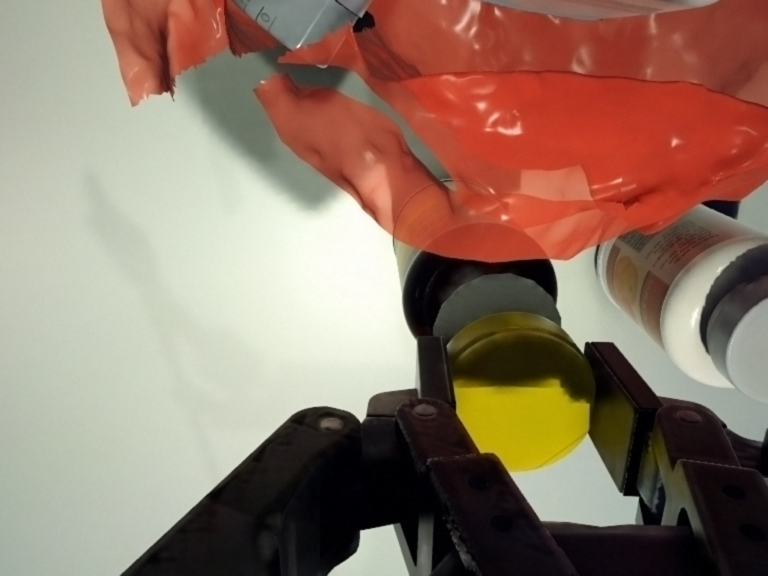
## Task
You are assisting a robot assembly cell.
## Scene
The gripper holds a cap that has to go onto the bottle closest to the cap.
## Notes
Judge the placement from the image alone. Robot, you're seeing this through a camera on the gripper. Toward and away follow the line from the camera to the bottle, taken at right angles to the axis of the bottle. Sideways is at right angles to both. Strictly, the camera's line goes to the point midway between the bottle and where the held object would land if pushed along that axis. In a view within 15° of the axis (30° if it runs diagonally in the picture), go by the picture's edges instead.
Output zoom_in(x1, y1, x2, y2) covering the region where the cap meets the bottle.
zoom_in(360, 200, 690, 530)
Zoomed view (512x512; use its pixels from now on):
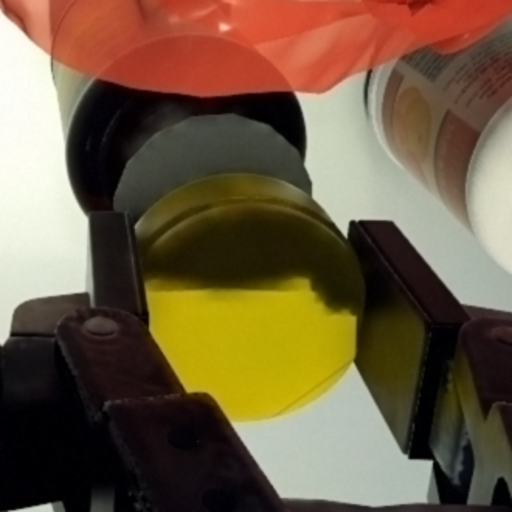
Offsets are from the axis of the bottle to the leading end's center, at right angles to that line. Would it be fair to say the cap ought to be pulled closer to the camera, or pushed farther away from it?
pulled
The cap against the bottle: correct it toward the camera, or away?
toward the camera
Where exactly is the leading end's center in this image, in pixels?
(231, 277)
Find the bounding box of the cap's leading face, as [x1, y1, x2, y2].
[118, 173, 345, 374]
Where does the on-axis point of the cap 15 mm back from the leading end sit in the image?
(247, 323)
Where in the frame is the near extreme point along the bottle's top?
(174, 124)
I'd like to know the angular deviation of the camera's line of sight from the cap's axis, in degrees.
30°
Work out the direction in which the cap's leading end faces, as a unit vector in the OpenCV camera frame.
[0.02, -0.35, 0.94]
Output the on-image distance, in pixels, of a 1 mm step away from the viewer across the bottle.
5.0
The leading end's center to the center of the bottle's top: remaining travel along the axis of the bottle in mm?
8.1 mm
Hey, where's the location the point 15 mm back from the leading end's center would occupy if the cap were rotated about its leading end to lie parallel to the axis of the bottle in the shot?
(251, 322)
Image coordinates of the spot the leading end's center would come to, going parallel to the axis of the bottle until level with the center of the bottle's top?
(221, 256)
